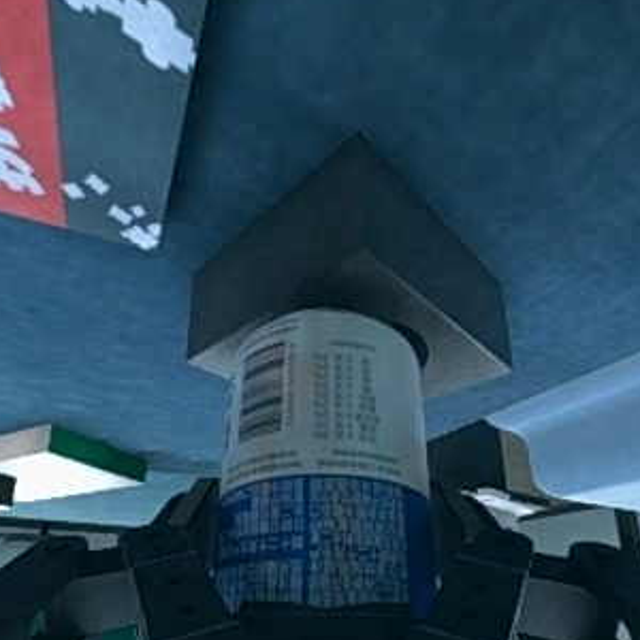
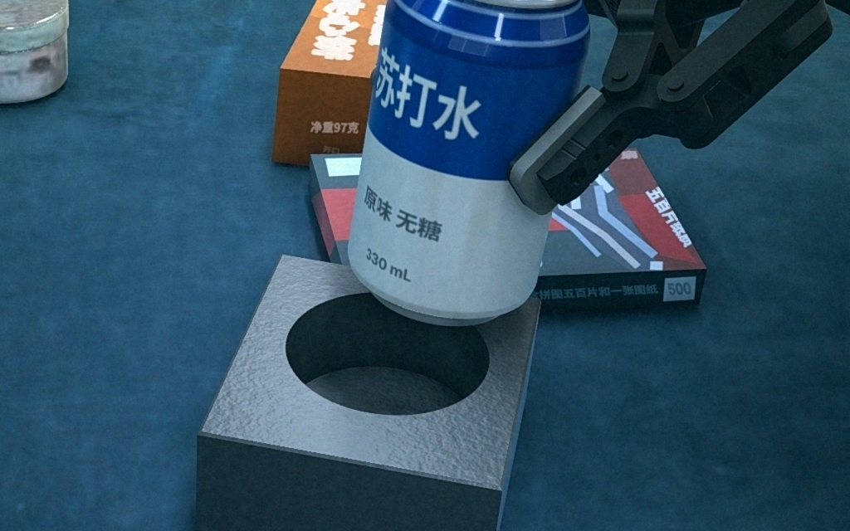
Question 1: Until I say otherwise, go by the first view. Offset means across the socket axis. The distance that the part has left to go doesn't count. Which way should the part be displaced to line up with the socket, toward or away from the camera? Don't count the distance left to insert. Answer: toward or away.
away

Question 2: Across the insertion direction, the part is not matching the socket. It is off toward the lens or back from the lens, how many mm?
Toward the lens, 26.3 mm.

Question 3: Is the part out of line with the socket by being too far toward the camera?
Yes

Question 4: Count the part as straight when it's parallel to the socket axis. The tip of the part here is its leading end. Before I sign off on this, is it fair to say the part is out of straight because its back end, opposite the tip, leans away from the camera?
No

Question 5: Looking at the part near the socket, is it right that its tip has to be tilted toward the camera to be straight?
Yes

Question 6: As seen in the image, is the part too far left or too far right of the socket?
Too far left

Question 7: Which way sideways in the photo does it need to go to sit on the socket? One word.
right

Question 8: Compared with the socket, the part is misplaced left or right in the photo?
Left
